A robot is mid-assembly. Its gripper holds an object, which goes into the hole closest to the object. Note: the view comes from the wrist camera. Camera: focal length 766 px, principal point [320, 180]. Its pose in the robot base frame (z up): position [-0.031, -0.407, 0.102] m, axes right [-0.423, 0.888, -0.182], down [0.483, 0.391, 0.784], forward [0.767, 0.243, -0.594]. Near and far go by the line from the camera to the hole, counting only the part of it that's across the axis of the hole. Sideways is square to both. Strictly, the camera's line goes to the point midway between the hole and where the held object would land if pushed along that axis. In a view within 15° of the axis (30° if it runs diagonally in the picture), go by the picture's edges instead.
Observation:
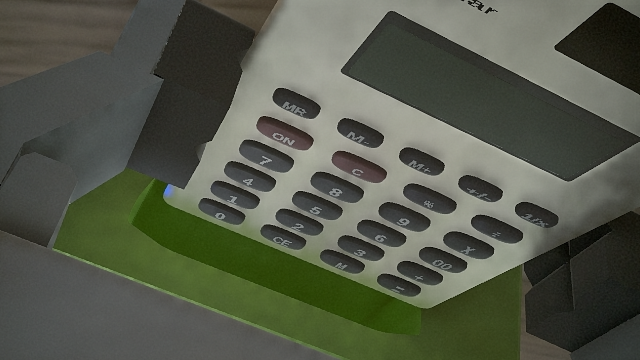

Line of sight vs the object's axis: 30°
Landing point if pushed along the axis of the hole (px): [285, 259]

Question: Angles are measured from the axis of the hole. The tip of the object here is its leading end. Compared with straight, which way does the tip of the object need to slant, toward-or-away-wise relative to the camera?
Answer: Toward the camera
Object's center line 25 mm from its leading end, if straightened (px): [361, 180]
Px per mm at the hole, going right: 5.2
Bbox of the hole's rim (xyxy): [128, 175, 420, 334]

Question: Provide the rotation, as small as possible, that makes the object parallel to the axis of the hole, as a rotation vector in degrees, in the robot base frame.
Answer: [0, -7, 1]

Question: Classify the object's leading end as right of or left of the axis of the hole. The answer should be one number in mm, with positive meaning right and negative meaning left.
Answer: -0.2

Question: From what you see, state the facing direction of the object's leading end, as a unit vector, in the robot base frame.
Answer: [0.99, -0.02, -0.12]

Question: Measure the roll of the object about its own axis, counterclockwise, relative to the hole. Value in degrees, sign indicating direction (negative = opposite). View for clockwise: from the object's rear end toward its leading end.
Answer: 0
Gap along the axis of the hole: 6.6 mm

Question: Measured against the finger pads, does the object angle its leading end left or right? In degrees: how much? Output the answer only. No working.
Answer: 1° left

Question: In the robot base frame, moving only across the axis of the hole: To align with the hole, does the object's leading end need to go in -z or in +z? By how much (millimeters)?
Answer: 0.1 mm +z
